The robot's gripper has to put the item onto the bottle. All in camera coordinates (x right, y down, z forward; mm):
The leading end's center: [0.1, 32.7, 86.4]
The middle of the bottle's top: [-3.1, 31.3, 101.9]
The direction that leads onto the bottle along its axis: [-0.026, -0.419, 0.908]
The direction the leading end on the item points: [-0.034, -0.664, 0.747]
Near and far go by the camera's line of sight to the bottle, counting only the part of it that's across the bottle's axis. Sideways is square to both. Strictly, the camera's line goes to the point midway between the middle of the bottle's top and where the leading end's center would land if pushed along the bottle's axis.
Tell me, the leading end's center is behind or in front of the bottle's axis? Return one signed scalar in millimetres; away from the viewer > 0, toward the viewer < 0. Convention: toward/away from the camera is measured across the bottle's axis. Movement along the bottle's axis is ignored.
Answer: -5.2
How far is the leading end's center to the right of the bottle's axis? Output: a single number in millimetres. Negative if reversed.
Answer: 2.8
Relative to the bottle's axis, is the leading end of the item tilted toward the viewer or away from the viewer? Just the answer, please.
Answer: toward
